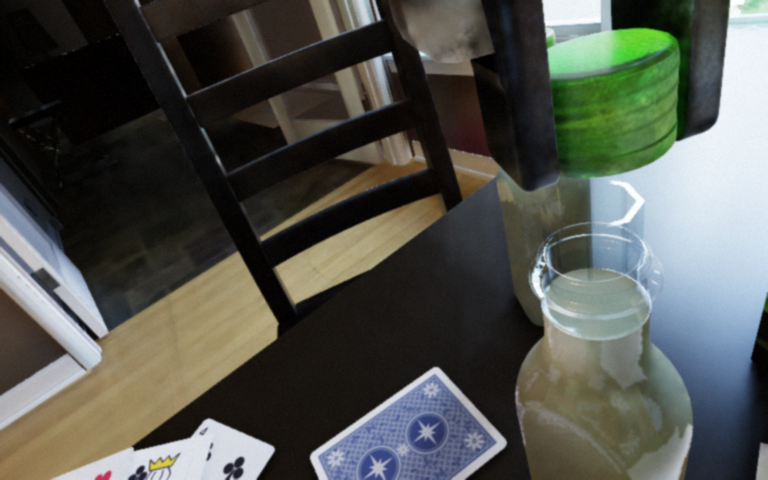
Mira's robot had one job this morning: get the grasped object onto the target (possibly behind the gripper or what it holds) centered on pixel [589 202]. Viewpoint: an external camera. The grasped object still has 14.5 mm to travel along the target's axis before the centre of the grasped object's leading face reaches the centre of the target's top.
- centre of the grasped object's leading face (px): [597, 144]
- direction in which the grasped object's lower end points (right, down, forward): [0.30, 0.78, 0.54]
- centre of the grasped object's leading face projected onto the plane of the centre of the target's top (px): [598, 205]
